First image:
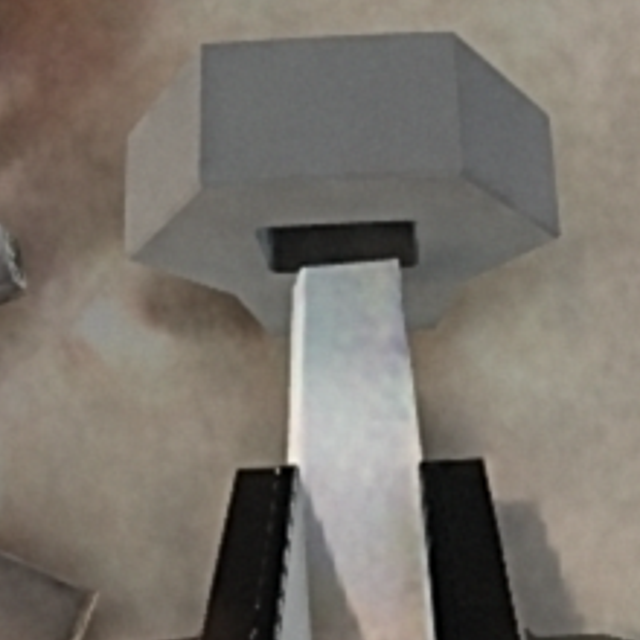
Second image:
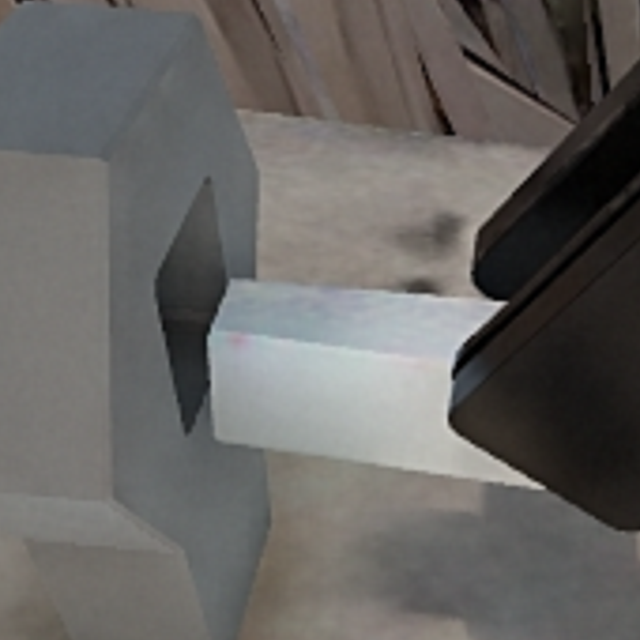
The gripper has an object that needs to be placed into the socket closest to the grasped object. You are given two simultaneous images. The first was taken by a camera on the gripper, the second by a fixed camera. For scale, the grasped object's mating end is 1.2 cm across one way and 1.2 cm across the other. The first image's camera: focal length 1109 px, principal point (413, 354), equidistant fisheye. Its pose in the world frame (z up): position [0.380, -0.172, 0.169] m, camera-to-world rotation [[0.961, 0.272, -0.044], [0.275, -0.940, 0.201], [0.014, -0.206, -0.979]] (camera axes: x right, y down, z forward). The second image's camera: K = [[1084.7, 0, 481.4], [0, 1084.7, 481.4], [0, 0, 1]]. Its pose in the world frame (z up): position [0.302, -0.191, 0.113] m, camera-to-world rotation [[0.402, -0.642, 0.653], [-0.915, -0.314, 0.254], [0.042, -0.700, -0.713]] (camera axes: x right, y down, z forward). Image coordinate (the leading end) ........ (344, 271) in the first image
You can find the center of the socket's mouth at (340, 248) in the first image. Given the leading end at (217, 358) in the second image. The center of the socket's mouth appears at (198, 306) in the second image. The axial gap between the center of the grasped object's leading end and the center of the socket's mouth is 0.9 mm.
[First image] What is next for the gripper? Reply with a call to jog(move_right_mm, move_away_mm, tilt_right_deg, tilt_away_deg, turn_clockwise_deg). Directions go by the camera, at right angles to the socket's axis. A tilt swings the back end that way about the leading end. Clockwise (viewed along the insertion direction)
jog(-0.3, -5.8, 0, -2, -10)
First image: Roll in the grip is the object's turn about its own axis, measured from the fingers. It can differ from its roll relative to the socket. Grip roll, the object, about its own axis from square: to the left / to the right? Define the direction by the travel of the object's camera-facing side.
right
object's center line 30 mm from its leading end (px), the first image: (357, 539)
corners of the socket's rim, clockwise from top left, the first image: (252, 227), (421, 219), (418, 267), (270, 274)
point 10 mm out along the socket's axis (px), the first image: (344, 338)
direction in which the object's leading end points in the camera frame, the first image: [-0.06, -0.98, 0.17]
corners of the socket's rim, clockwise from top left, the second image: (210, 169), (233, 325), (186, 443), (152, 281)
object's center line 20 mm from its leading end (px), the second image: (434, 382)
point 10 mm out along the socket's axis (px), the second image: (310, 315)
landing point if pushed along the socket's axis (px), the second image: (207, 357)
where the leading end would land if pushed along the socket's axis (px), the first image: (343, 263)
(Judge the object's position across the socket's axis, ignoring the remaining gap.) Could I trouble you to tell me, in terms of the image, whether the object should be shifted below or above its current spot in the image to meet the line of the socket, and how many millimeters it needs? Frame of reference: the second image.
Above, 4 mm
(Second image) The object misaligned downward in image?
Yes
